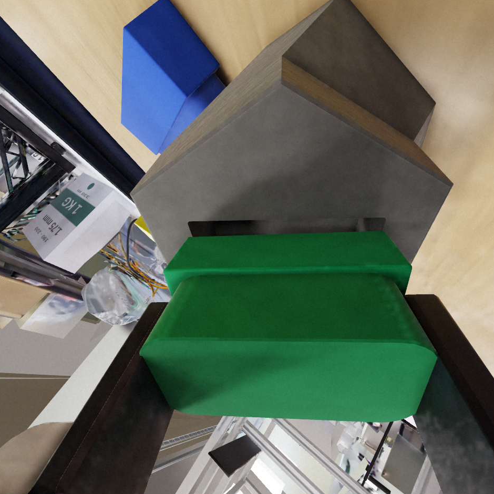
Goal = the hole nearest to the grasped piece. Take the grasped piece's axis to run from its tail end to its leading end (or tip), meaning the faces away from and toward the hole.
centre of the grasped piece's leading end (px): [284, 273]
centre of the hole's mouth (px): [284, 254]
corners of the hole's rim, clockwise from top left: [186, 221], [386, 217], [364, 282], [209, 281]
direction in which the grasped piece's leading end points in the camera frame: [0.07, -0.50, 0.86]
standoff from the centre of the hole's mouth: 0.0096 m
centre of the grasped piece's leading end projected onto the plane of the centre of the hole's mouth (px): [284, 254]
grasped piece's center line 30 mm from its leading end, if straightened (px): [284, 362]

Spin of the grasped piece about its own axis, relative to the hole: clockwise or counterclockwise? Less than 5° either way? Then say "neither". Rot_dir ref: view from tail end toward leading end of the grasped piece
neither

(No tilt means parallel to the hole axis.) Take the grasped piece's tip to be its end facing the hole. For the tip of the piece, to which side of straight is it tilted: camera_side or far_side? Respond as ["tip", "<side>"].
["tip", "far_side"]

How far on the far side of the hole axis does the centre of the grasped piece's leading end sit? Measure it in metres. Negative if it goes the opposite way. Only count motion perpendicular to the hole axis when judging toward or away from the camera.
-0.0004

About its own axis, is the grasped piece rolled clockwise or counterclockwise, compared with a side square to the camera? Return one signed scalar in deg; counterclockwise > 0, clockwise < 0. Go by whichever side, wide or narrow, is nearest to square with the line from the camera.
+2.7
